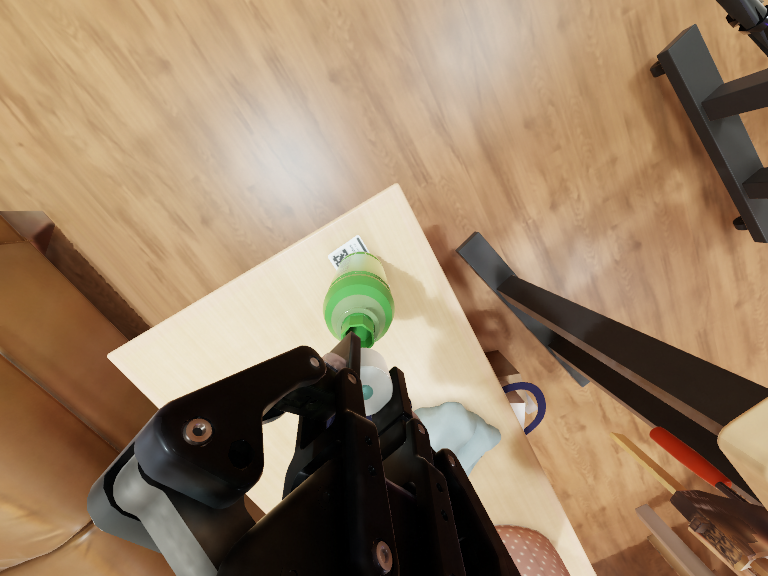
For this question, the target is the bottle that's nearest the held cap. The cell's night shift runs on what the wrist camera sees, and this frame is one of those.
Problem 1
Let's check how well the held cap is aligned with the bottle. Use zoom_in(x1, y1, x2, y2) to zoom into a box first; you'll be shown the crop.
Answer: zoom_in(290, 290, 420, 420)
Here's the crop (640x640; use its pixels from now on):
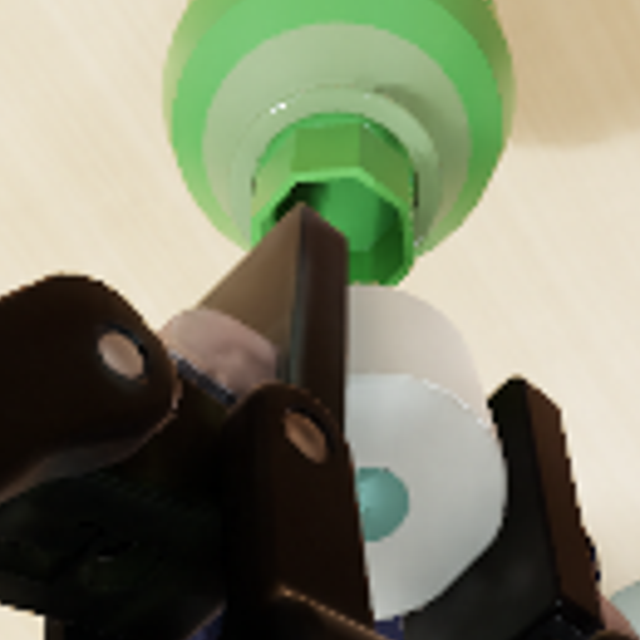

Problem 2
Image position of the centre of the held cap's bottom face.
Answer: (352, 395)

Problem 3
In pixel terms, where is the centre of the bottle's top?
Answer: (333, 243)

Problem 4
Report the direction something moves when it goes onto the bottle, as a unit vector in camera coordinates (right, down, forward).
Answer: [-0.07, -0.28, 0.96]

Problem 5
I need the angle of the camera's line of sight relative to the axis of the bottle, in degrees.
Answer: 27

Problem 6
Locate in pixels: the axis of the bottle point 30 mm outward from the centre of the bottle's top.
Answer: (327, 357)

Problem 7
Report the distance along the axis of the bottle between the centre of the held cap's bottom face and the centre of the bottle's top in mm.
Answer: 35.3 mm

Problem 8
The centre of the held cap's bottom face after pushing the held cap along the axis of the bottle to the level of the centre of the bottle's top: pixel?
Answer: (354, 254)

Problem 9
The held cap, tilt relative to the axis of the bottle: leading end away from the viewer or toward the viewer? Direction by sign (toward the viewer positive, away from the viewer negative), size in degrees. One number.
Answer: -1
